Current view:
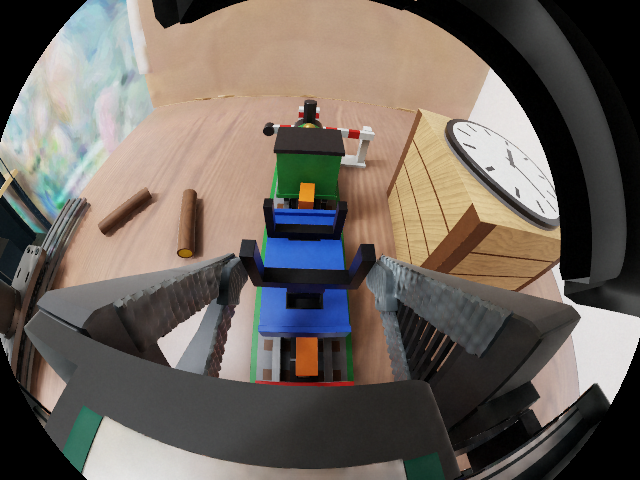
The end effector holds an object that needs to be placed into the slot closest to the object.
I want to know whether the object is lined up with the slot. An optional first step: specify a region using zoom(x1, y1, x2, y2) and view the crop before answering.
zoom(260, 230, 370, 340)
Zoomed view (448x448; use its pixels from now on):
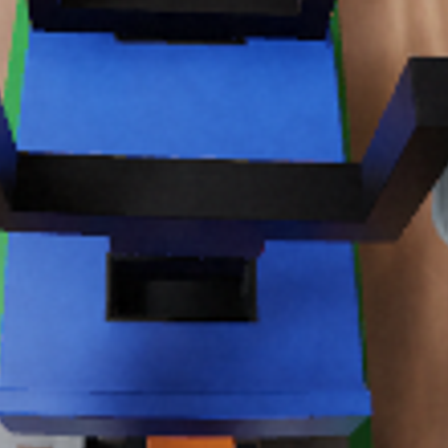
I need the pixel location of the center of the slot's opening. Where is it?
(181, 287)
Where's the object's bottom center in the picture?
(186, 234)
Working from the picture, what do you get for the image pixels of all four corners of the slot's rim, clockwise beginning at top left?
(112, 257), (249, 259), (251, 316), (111, 315)
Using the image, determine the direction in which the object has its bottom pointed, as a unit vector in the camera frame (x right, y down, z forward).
[-0.08, 0.52, 0.85]
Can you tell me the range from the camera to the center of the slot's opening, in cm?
14.9 cm
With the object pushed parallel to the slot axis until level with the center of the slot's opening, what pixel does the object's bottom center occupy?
(181, 287)
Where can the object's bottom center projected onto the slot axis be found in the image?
(186, 233)
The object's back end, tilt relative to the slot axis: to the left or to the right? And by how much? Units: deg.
left, 0.5°
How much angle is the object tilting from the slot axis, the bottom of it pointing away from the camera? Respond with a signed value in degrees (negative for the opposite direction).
3.0
